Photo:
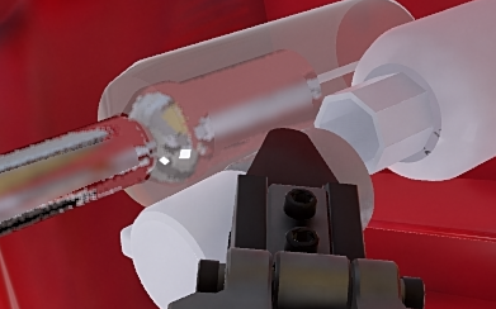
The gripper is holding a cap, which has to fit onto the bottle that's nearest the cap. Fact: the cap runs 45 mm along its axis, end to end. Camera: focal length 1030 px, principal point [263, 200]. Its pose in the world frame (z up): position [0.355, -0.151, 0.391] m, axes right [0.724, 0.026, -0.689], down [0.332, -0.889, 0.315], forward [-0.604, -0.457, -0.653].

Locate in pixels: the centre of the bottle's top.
[348, 135]

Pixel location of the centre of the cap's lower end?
[329, 182]

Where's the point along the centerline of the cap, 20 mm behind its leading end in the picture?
[263, 218]

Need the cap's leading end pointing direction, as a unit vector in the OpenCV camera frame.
[0.69, -0.37, 0.63]

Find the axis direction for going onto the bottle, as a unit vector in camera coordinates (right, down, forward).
[0.69, -0.32, 0.65]

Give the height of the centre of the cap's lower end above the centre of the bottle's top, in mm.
15.6

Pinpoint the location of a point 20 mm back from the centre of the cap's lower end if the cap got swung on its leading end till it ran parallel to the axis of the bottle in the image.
[263, 213]

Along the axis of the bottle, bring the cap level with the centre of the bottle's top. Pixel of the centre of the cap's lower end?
[375, 160]

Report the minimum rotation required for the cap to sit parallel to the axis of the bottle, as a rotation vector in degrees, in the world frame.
[-3, 0, 0]

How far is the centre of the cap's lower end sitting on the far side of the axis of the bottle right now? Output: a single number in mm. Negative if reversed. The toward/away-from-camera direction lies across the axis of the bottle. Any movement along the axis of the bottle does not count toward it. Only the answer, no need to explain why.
-4.1

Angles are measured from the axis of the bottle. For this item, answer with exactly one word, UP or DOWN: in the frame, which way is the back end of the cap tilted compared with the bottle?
DOWN

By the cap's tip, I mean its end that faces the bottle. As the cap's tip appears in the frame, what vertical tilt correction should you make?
Tip tilted down

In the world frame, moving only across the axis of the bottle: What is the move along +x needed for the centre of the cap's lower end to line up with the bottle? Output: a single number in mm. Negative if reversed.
-7.8

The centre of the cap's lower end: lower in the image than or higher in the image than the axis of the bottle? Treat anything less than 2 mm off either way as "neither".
lower

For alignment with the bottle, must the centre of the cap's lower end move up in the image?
yes

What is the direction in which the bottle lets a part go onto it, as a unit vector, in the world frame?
[0.00, 0.00, -1.00]

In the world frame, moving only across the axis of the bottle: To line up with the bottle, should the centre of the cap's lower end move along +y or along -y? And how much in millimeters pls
3.7 mm +y
